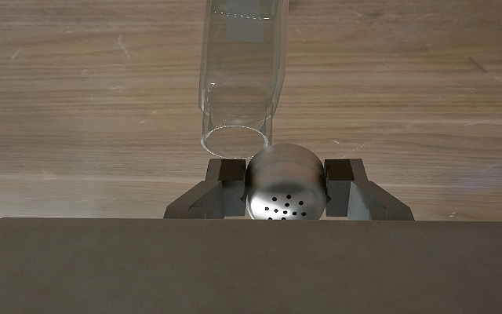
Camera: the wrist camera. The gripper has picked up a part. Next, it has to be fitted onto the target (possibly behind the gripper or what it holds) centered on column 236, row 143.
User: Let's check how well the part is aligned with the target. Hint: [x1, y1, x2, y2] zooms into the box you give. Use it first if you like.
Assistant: [110, 14, 410, 314]
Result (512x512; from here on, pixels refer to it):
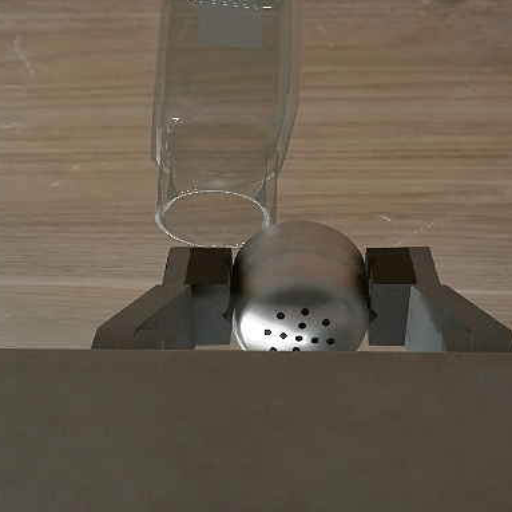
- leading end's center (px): x=298, y=277
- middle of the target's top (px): x=215, y=220
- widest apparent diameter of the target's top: 122 px
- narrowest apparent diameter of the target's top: 63 px
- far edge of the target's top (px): x=217, y=250
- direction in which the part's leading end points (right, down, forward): [0.06, -0.55, 0.83]
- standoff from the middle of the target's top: 13 mm
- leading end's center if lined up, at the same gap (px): x=212, y=267
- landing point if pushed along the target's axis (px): x=298, y=231

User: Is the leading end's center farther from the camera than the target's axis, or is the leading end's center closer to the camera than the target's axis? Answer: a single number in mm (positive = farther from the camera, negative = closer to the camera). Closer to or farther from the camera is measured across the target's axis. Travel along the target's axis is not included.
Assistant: 4

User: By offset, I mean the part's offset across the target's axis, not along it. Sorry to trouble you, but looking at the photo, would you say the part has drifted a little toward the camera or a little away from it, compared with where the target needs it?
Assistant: away

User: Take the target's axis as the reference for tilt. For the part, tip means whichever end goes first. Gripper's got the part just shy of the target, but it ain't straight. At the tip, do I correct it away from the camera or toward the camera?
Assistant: Toward

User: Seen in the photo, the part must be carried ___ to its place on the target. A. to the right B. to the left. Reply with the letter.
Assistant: B

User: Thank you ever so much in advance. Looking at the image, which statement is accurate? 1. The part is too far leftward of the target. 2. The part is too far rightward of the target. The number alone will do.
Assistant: 2
